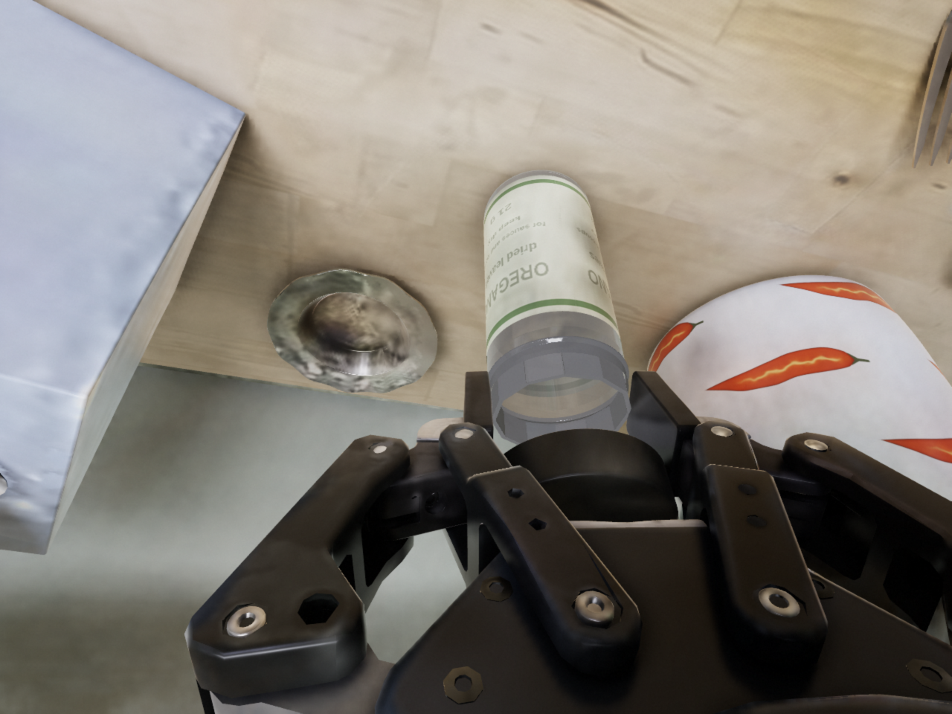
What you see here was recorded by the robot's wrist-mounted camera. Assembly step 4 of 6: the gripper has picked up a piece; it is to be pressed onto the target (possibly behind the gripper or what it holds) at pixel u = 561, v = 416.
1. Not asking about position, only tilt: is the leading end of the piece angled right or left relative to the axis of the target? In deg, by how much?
Left, 2°
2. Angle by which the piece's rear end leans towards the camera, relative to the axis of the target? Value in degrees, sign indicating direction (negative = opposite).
7
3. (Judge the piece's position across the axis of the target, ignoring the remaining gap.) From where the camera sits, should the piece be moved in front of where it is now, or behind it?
behind
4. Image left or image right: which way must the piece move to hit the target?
Image left
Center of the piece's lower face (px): x=573, y=485
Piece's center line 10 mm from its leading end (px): x=579, y=517
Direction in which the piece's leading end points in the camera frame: [-0.02, -0.68, 0.73]
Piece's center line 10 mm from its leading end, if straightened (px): x=578, y=520
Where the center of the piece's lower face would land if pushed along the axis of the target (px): x=561, y=406
